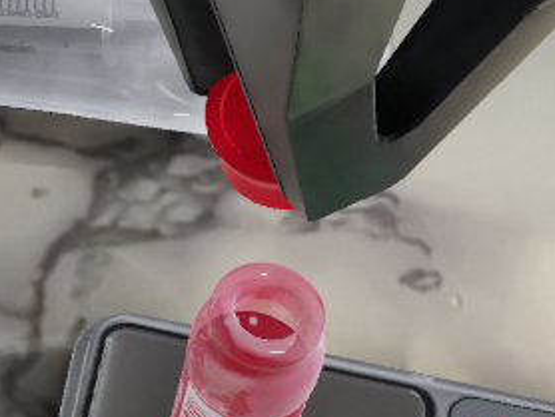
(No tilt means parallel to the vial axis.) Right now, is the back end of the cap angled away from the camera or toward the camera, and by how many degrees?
Toward the camera, 10.2 degrees

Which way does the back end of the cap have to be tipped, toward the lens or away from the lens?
Away from the lens

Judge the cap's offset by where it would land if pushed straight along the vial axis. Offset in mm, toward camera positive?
1.5 mm

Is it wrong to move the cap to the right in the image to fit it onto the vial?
No

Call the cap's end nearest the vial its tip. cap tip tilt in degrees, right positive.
9.3
